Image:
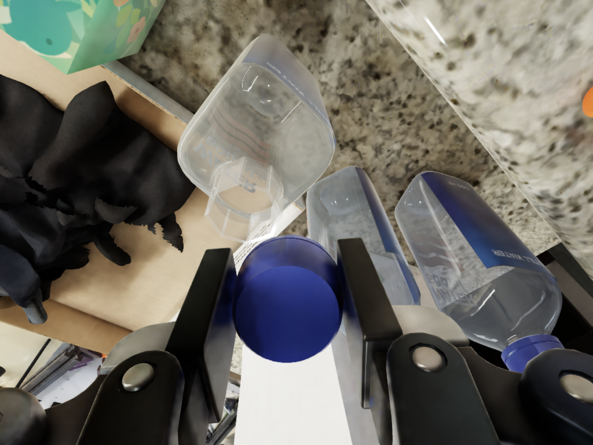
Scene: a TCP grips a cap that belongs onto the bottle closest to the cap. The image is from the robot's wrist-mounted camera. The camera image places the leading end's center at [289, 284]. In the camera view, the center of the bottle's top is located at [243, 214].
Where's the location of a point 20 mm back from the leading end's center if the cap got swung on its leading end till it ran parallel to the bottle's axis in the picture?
[289, 342]

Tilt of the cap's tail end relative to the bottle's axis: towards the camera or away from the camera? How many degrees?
Towards, 27.4 degrees

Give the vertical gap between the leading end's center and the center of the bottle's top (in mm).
19 mm

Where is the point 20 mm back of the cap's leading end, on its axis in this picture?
[287, 313]

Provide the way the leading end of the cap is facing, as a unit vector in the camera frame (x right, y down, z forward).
[0.00, -0.16, 0.99]

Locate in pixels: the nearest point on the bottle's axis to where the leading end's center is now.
[236, 254]

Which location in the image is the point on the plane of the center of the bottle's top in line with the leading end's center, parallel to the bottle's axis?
[289, 243]

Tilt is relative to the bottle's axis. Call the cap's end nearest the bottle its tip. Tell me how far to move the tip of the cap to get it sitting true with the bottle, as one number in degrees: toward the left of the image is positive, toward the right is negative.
4.3°

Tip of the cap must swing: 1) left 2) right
1

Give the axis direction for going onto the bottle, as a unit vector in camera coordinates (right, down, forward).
[-0.02, -0.60, 0.80]

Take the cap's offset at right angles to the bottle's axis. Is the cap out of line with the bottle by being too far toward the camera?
No

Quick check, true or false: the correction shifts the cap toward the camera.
True

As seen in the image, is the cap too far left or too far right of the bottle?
Too far right

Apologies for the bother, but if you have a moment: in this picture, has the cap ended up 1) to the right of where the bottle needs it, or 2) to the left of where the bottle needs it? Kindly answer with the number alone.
1
